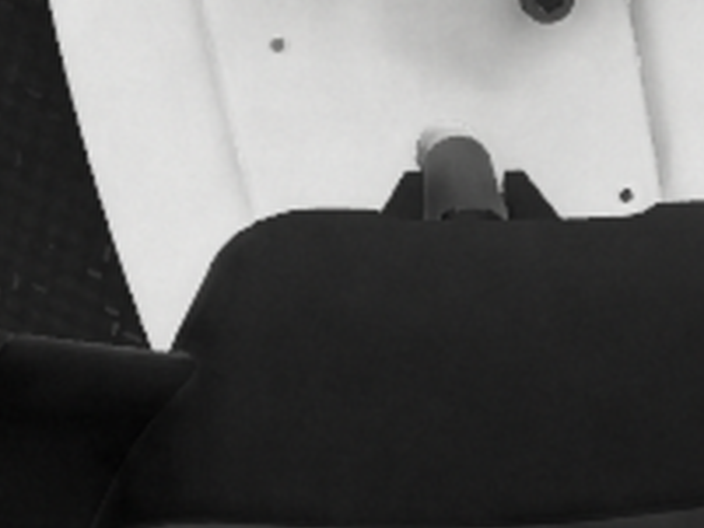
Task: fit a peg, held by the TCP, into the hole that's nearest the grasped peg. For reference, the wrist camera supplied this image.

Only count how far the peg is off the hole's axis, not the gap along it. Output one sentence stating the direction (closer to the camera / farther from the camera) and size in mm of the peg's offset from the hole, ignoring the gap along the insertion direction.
The peg is 3.1 mm closer to the camera.
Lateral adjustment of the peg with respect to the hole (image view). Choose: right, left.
Left
